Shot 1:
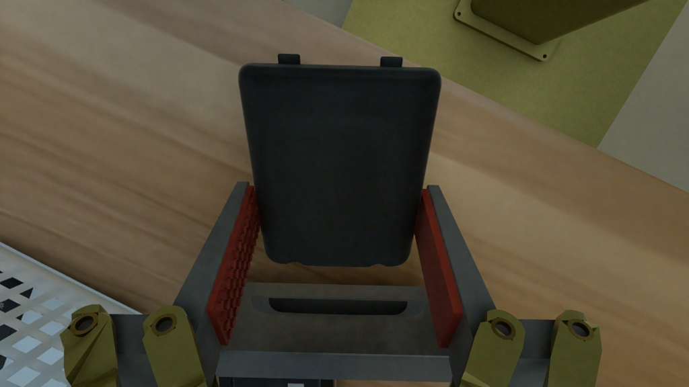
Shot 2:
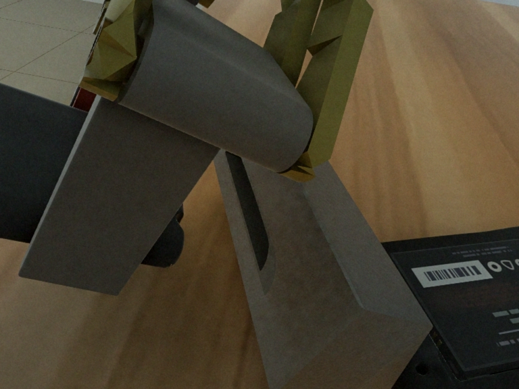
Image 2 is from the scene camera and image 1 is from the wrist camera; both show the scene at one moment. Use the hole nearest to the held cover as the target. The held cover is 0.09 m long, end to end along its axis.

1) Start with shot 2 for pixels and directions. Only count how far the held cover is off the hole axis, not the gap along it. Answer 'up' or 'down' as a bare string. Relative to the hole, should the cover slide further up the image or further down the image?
up
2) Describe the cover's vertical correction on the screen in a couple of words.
Move it up
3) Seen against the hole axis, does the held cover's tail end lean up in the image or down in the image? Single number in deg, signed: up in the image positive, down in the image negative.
-3
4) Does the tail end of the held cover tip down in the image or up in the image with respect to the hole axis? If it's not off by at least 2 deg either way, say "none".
Down
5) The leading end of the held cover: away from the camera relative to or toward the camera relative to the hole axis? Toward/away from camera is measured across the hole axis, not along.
Away
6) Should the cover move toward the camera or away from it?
toward
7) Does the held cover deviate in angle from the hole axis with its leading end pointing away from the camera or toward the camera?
Toward
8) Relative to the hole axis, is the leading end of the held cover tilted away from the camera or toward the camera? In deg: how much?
2 deg toward
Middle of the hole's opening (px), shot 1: [337, 306]
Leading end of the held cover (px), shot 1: [336, 264]
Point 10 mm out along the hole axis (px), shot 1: [338, 294]
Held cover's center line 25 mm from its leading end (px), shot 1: [337, 221]
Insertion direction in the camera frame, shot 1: [-0.02, 0.78, 0.63]
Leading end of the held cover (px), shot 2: [180, 192]
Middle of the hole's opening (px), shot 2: [245, 193]
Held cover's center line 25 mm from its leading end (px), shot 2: [105, 171]
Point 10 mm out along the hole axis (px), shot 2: [221, 184]
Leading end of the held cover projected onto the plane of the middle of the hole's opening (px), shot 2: [234, 210]
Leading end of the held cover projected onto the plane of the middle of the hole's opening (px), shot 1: [336, 292]
